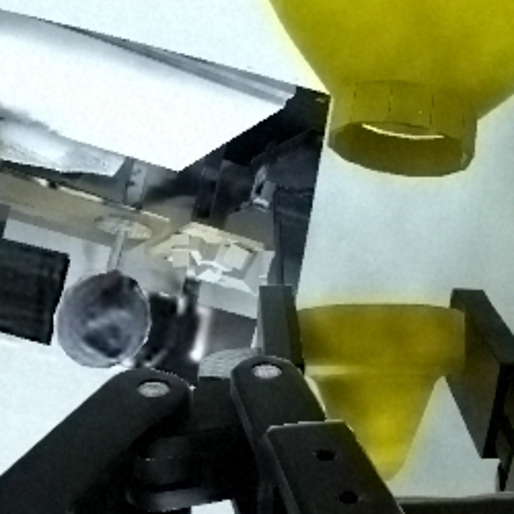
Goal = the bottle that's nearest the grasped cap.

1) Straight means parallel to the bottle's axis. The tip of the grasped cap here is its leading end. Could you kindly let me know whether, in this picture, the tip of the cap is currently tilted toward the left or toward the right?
The tip is tilted toward the left.

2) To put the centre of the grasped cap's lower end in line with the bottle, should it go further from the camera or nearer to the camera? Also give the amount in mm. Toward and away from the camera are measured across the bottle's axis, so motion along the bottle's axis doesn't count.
Nearer, 6.9 mm

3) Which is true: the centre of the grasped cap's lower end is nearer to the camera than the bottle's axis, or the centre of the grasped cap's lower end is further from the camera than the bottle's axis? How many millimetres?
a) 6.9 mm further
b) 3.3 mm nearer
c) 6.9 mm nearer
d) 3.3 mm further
a
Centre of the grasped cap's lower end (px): (375, 316)
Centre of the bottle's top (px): (399, 151)
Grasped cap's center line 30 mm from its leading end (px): (374, 456)
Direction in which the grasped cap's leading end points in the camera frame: [0.02, -0.97, 0.26]
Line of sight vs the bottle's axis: 69 degrees
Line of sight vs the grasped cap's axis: 82 degrees
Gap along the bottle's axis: 35.4 mm
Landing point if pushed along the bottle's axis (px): (397, 162)
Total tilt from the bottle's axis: 9 degrees
